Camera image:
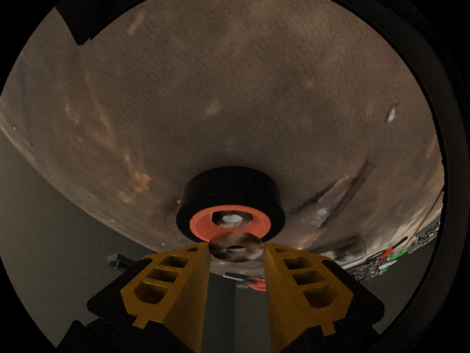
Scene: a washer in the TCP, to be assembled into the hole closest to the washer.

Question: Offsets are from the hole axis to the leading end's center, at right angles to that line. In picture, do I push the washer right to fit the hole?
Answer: No
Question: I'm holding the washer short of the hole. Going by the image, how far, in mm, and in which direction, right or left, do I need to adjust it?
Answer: 3.9 mm, left
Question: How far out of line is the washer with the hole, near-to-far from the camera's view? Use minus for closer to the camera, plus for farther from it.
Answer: -6.3 mm
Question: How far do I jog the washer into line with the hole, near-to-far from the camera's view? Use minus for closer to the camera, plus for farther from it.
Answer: +6.3 mm
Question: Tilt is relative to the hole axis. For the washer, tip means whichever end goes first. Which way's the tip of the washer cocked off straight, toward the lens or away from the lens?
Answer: Away
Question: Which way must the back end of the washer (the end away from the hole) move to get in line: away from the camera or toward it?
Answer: Away from the camera
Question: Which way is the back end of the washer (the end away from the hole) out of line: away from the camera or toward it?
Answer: Toward it
